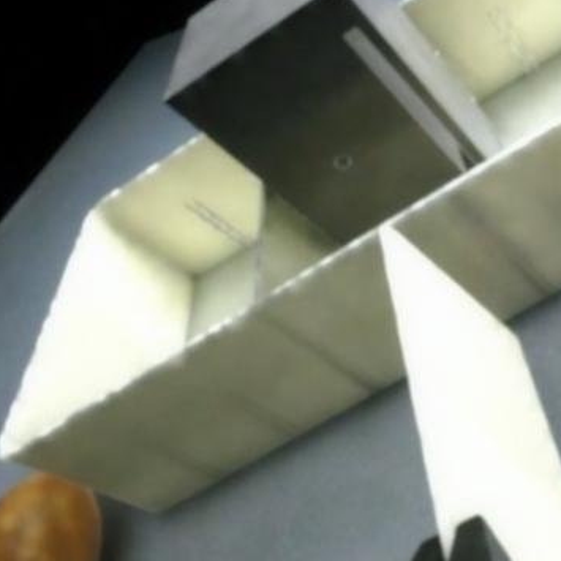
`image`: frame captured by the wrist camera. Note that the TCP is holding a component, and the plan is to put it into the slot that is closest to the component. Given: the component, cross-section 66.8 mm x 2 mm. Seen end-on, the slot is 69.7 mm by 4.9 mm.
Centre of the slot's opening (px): (420, 112)
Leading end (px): (456, 289)
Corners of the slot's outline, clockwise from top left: (351, 44), (364, 36), (478, 168), (467, 175)
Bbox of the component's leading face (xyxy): [378, 223, 516, 339]
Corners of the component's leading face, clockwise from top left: (378, 228), (386, 223), (516, 335), (509, 339)
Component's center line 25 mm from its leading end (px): (487, 393)
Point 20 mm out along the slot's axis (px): (431, 150)
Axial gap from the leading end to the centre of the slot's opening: 69 mm
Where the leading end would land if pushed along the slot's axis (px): (412, 118)
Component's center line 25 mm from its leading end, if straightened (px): (482, 388)
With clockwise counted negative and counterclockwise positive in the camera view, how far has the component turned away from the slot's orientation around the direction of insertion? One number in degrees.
-2.0°
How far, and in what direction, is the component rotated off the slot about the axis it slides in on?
2.0 degrees clockwise
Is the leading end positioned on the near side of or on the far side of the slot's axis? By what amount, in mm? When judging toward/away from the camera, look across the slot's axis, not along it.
2 mm to the far side
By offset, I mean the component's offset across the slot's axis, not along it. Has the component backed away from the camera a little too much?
Yes
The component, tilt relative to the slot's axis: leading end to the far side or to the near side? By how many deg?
5.8° to the near side
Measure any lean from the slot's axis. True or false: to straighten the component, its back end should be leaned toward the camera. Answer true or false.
true
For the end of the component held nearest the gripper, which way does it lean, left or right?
right
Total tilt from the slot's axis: 6.0°
